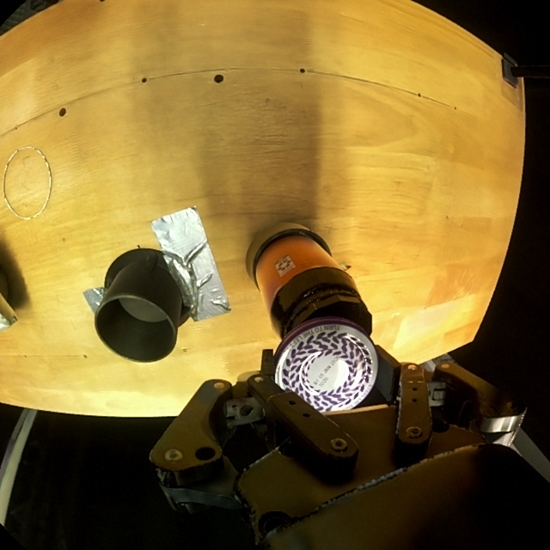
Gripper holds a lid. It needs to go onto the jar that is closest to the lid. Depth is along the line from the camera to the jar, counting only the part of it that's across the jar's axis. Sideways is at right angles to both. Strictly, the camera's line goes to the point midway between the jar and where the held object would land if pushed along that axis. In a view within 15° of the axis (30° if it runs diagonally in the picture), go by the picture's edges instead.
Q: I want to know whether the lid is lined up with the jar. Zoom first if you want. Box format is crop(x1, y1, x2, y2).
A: crop(190, 230, 410, 450)
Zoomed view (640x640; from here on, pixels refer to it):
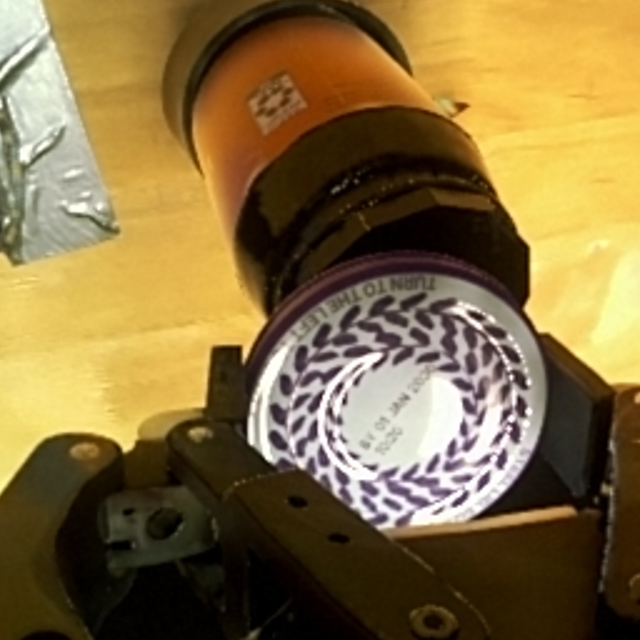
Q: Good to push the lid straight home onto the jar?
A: Not yet. Swing the lid's rear end 24.8° away from the camera, pivoting on its leading end. Shift the lid 13 mm right and 3 mm towards the camera. Then guide it straight on.
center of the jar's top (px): (418, 316)
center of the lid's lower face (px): (394, 400)
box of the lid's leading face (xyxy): [237, 250, 539, 528]
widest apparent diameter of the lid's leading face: 310 px
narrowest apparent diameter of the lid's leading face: 267 px
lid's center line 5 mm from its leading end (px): (399, 411)
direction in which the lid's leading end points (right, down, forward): [-0.02, -0.08, 1.00]
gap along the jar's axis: 16 mm
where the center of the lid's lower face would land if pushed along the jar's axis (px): (370, 351)
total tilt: 24.8°
